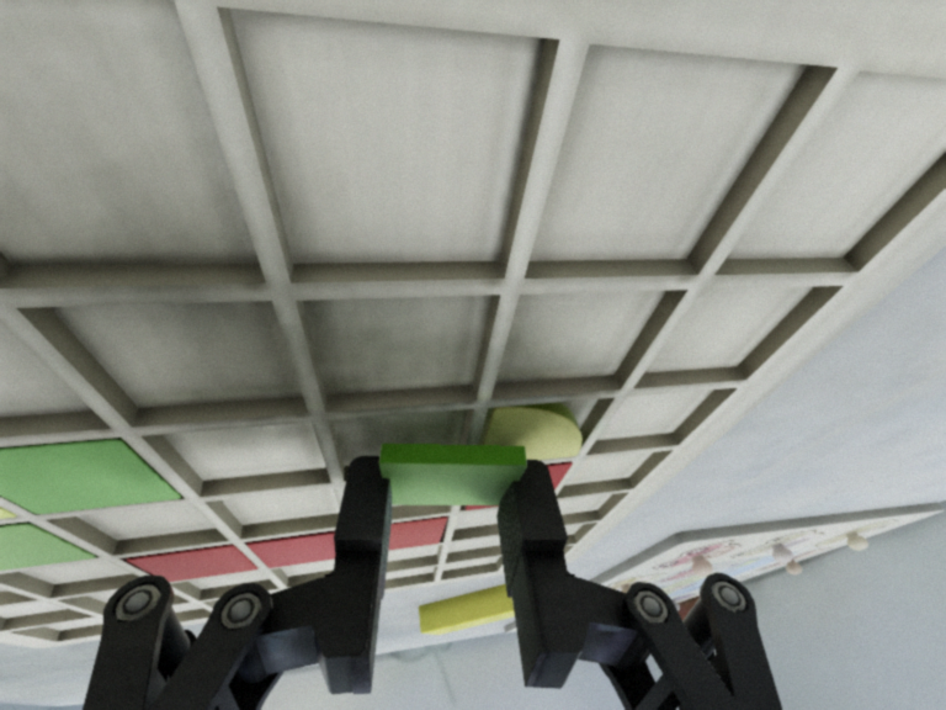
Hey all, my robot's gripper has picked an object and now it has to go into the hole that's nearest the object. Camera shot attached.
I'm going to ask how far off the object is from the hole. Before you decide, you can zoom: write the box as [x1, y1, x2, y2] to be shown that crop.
[190, 210, 660, 680]
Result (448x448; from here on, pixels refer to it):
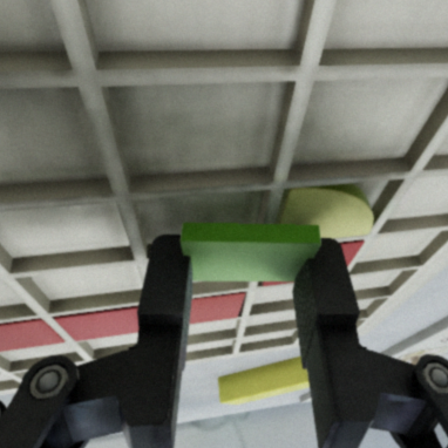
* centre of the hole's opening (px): (203, 227)
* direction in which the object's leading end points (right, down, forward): [-0.02, -0.83, 0.56]

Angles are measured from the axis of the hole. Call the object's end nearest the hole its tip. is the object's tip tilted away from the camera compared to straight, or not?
no

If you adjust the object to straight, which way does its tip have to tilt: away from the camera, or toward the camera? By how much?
Away from the camera, 4 degrees
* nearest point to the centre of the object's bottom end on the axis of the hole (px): (205, 253)

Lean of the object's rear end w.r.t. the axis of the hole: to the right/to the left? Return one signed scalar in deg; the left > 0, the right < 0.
8

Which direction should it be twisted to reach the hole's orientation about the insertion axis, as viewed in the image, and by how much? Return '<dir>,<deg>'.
clockwise,2

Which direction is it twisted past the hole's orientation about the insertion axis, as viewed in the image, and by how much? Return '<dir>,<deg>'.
counterclockwise,2

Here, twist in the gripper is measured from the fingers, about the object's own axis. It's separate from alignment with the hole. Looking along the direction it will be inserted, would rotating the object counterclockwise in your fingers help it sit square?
No

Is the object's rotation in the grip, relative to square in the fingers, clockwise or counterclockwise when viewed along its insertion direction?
Counterclockwise
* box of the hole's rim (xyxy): [130, 189, 271, 258]
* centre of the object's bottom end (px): (248, 247)

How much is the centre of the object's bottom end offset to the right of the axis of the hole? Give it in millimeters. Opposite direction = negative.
9

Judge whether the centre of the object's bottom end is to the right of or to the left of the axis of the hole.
right
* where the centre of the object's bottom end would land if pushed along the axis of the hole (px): (244, 221)
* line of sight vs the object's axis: 71°
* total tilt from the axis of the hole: 10°
